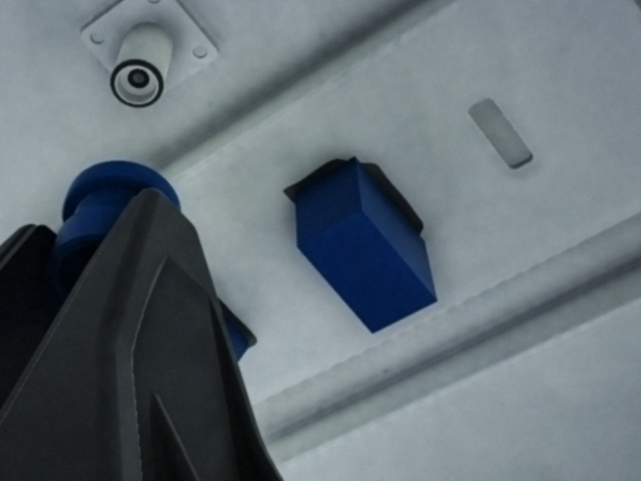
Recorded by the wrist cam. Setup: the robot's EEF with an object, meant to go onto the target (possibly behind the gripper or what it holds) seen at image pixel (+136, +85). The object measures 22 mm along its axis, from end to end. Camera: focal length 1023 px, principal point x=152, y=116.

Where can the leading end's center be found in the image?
x=123, y=207
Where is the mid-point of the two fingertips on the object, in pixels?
x=102, y=225
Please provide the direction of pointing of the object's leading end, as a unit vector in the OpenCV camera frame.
[0.13, -0.49, 0.86]
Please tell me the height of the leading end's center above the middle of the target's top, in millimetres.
35.0 mm
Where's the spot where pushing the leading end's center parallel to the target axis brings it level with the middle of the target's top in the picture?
x=156, y=81
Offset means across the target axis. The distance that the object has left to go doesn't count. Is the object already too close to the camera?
Yes
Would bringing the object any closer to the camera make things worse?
Yes
